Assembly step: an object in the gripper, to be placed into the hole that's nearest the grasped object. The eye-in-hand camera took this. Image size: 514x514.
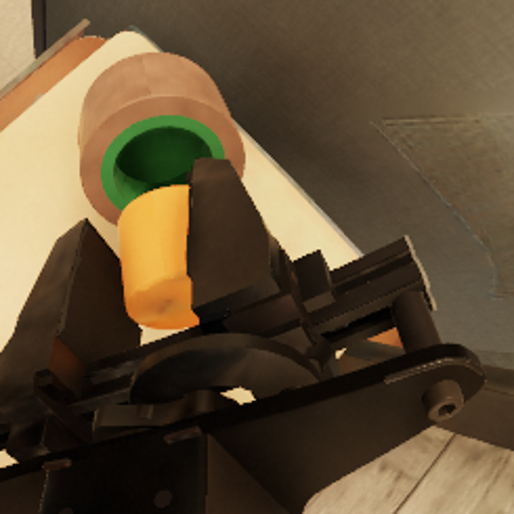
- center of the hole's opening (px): (164, 171)
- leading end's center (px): (170, 218)
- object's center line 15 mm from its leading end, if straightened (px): (178, 257)
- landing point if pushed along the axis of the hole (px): (162, 179)
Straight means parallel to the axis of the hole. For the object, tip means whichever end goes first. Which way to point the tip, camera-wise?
Away from the camera.
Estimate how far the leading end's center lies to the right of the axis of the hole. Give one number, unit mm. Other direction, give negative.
-1
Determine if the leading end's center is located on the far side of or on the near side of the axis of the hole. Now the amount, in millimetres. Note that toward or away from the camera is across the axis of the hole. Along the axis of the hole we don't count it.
3 mm to the far side
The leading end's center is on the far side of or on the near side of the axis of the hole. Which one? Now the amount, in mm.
3 mm to the far side
